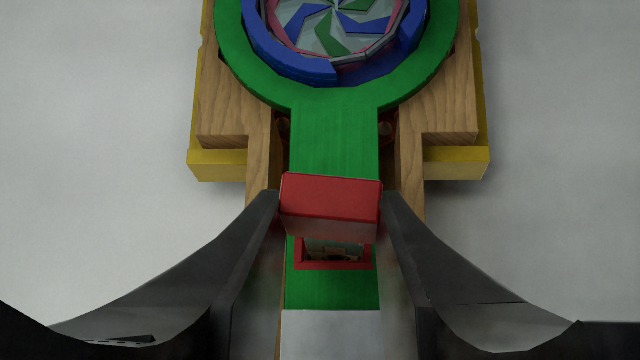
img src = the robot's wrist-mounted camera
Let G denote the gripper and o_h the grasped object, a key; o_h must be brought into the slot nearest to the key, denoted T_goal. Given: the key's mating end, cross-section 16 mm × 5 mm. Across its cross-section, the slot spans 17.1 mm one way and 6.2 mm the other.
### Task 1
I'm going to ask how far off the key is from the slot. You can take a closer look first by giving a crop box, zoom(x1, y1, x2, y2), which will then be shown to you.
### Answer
zoom(260, 170, 400, 310)
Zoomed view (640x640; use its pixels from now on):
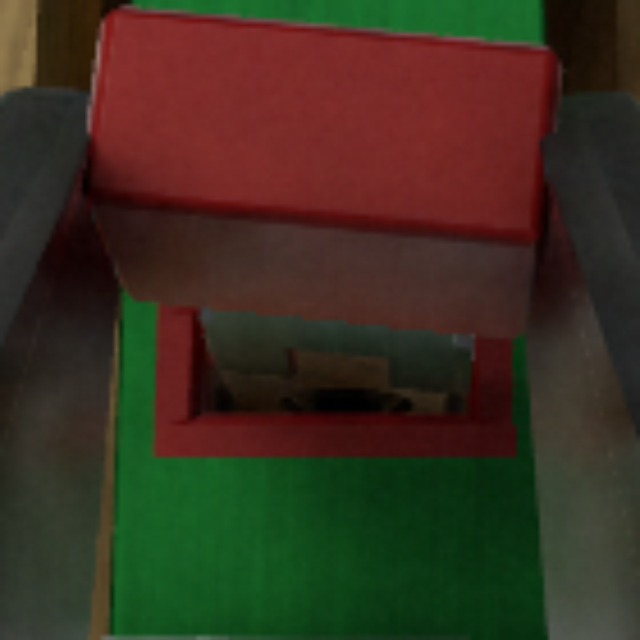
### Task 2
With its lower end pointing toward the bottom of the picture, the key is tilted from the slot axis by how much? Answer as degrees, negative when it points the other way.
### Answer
-2
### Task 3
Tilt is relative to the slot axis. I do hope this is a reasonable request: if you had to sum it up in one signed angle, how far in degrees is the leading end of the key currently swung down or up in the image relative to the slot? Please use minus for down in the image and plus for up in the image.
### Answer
+2°
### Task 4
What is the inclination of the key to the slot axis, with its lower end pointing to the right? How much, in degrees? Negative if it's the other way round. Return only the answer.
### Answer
-1
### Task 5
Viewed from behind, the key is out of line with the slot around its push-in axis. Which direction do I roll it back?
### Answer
Counterclockwise
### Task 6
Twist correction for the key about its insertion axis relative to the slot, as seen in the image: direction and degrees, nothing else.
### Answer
counterclockwise 6°
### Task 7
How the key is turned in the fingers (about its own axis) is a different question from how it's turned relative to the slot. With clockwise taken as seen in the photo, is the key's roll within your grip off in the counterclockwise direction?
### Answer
No
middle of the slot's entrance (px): (333, 365)
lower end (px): (346, 357)
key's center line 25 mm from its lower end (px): (336, 261)
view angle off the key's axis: 12 deg
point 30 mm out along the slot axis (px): (308, 227)
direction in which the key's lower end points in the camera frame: [0.05, 0.31, 0.95]
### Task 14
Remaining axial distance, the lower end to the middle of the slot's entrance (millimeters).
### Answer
Hard to tell from nearly end-on: roughly 0 to 10 mm. A look from the side would settle it.
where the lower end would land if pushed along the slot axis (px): (347, 365)
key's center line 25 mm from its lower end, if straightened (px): (327, 243)
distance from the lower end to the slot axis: 0.9 mm
